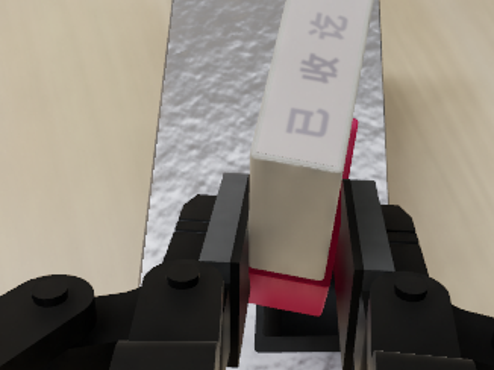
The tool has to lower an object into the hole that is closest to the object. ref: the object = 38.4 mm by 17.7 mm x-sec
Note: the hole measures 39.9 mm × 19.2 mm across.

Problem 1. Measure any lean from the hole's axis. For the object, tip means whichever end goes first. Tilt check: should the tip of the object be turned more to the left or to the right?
right
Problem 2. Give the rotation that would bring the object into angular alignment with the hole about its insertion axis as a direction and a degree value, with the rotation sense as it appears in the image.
anticlockwise 10 deg
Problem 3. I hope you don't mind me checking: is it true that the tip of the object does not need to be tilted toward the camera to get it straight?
No
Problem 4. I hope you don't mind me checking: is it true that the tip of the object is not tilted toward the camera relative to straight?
Yes
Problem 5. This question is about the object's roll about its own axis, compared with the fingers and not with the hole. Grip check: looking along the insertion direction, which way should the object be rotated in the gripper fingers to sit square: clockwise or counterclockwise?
Counterclockwise
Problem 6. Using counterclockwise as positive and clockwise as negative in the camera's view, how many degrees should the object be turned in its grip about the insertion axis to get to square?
+8°
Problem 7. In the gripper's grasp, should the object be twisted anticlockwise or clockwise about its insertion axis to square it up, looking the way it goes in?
Anticlockwise
